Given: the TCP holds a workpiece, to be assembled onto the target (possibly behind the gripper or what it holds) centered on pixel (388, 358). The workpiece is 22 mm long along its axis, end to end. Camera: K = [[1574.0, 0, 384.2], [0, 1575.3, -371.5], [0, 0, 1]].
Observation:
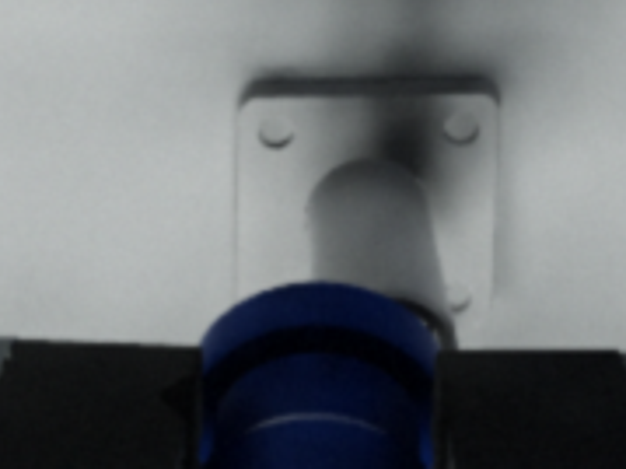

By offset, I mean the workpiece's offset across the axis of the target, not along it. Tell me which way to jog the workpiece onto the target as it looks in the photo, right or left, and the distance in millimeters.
Right, 4.0 millimeters
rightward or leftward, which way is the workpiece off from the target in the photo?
leftward
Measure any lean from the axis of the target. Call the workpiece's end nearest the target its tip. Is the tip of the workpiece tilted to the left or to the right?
The tip is tilted to the right.
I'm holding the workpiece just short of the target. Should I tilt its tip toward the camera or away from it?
Away from the camera.
